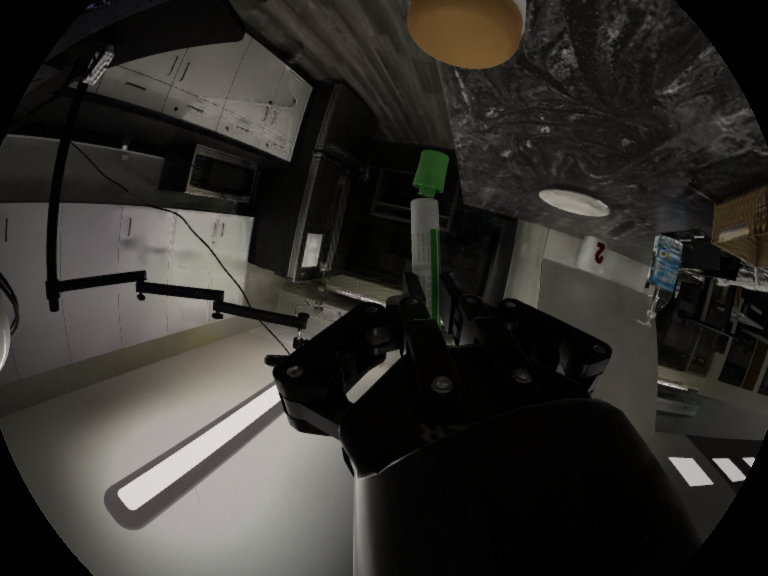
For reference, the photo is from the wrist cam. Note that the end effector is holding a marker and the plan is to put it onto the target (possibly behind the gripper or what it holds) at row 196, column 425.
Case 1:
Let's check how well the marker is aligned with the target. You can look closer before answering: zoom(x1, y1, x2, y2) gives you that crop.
zoom(380, 170, 480, 270)
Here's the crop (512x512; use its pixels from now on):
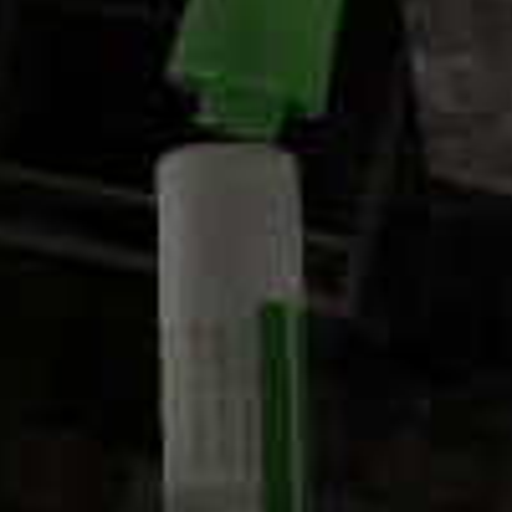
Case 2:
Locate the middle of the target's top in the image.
[235, 133]
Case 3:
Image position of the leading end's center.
[226, 160]
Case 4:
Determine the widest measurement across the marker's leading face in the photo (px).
140
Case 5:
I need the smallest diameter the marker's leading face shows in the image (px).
37
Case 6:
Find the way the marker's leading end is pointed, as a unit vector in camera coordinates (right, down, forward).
[-0.02, -1.00, -0.03]
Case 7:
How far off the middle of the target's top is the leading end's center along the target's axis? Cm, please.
0.25 cm
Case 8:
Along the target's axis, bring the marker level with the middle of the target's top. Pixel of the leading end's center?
[231, 140]
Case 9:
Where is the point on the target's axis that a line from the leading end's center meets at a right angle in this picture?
[230, 153]
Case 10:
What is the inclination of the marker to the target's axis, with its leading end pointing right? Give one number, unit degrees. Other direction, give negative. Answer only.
-15.0
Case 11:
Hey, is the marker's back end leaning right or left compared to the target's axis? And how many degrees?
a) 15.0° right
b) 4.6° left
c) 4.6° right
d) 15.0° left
a
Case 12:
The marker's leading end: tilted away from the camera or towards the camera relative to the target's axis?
Away
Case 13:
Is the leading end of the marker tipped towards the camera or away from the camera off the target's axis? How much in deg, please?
7.7° away
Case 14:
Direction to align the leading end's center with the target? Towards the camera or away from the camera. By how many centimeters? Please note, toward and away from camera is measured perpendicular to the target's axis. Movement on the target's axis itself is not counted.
Unclear from this view: somewhere between 1.80 cm towards and 0.20 cm towards. A closer look or another angle would help.
